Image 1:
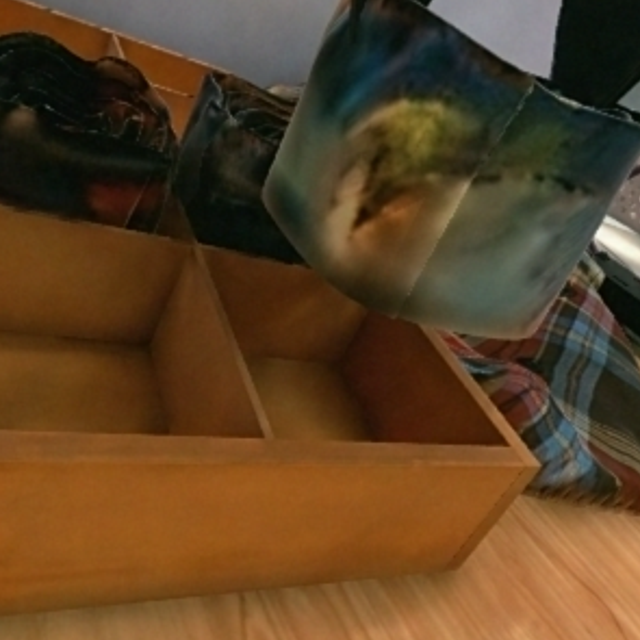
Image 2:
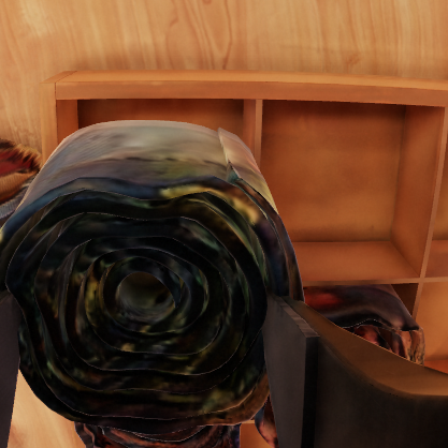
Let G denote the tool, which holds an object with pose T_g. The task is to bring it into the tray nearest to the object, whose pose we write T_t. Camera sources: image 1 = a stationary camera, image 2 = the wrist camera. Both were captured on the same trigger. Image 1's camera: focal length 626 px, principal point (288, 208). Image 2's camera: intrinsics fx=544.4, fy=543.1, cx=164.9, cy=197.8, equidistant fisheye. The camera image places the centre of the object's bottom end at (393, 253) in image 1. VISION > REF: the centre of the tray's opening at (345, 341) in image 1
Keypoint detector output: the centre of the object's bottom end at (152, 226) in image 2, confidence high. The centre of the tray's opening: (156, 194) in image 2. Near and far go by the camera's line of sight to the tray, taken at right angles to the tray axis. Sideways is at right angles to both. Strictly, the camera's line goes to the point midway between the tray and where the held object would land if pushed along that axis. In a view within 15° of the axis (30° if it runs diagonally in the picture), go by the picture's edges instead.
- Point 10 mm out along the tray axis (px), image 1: (359, 316)
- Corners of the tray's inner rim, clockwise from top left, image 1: (199, 246), (385, 282), (511, 448), (275, 441)
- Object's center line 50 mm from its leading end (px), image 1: (472, 97)
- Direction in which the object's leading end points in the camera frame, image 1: [-0.38, 0.87, 0.32]
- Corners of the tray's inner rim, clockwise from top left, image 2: (55, 98), (257, 98), (248, 282), (67, 280)
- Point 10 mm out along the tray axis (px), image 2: (155, 202)
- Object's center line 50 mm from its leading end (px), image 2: (146, 303)
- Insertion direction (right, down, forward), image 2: [0.03, -0.32, 0.95]
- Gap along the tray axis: 33.6 mm
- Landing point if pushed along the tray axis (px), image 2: (156, 196)
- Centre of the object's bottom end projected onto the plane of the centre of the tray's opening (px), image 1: (343, 339)
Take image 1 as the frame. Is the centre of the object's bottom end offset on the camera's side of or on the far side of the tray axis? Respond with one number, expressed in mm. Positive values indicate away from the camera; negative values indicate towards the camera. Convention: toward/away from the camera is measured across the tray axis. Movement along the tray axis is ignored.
0.3
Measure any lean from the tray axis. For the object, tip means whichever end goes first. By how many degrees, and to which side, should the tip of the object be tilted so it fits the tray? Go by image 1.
3° to the left
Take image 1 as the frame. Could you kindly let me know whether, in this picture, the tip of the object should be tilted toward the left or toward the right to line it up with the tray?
The tip should be tilted toward the left.
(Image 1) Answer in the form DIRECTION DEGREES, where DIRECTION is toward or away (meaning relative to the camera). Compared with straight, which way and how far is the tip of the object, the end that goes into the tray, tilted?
toward 2
